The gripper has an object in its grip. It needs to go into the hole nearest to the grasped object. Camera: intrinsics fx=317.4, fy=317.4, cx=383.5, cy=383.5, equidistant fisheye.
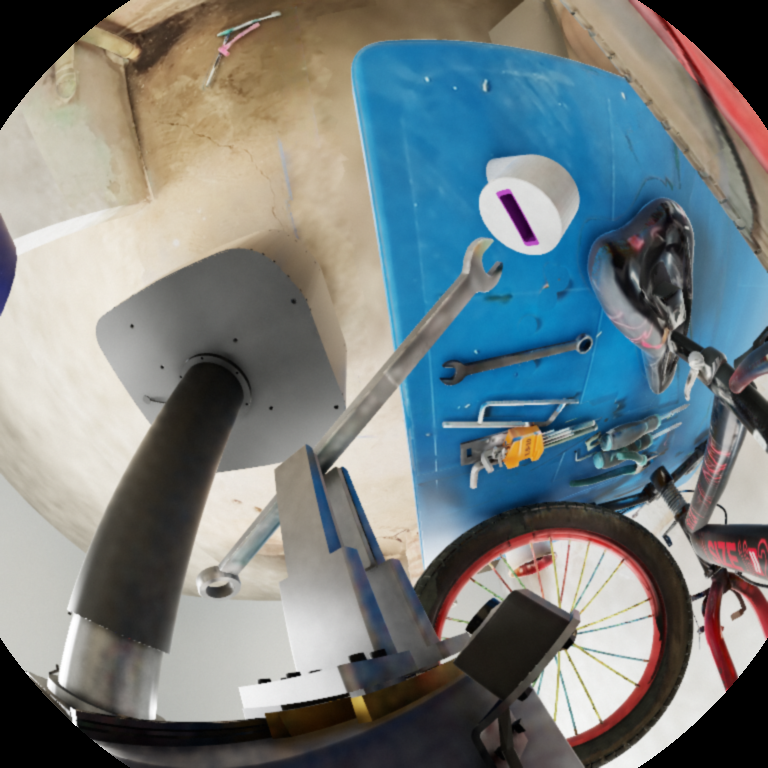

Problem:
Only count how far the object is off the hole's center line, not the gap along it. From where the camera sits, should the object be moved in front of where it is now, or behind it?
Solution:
in front
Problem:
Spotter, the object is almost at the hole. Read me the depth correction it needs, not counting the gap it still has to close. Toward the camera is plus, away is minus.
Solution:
+3.2 mm
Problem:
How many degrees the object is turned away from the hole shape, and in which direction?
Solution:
12° clockwise
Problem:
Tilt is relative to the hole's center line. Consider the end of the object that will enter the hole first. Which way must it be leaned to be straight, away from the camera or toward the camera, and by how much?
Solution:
Away from the camera, 3°
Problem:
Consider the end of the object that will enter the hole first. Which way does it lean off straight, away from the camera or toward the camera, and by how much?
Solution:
Toward the camera, 3°
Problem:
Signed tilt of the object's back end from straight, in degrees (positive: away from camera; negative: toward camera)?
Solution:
+3°
